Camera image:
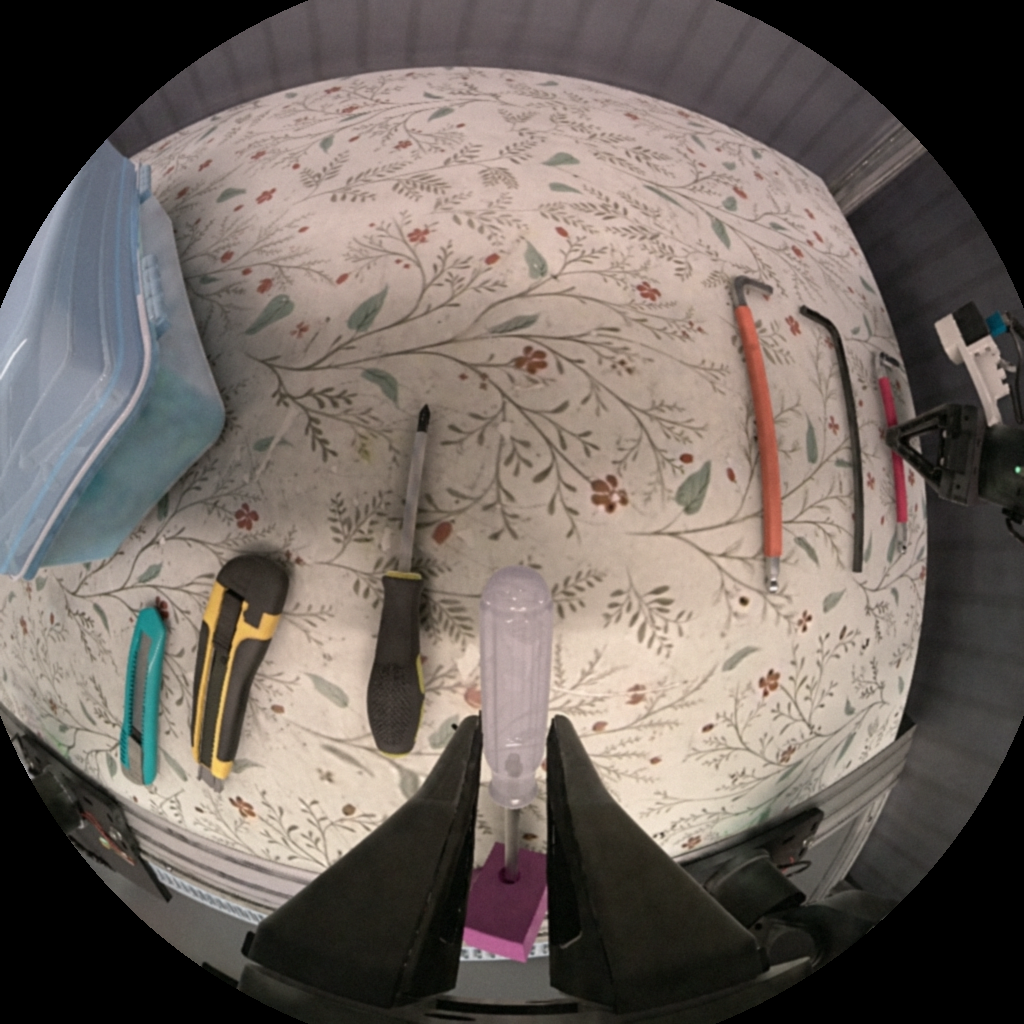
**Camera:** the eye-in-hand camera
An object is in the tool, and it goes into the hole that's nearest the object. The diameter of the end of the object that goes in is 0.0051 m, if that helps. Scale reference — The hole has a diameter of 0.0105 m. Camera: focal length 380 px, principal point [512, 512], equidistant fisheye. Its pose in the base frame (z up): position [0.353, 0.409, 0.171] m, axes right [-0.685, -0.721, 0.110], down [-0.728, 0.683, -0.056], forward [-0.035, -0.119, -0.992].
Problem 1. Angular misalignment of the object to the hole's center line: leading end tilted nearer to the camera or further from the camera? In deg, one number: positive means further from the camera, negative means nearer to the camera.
-1

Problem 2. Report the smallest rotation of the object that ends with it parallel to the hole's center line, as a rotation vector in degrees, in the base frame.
[-1, 0, 3]

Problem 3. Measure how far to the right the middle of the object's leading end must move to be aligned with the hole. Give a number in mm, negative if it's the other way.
-0.6

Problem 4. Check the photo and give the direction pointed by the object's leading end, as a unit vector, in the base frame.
[-0.72, 0.65, -0.24]

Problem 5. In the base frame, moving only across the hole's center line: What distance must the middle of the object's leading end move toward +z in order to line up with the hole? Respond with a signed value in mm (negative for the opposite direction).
-7.1

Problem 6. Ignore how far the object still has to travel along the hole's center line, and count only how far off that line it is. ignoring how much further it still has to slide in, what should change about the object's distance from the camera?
make it farther

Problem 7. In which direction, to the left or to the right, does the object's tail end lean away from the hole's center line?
Right

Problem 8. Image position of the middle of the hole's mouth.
[509, 875]

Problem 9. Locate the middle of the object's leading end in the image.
[511, 880]

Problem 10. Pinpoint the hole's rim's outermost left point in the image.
[497, 876]

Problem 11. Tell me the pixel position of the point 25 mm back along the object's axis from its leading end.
[511, 856]

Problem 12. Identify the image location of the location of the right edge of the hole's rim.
[520, 874]

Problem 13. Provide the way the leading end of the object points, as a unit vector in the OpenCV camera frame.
[-0.01, 0.98, 0.19]

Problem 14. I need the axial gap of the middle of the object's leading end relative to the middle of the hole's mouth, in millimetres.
11.2 mm

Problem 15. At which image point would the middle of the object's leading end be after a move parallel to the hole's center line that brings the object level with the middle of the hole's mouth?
[512, 888]

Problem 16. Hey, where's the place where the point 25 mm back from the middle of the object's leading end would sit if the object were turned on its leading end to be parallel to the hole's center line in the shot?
[507, 857]

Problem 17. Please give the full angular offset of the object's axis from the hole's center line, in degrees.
4 degrees
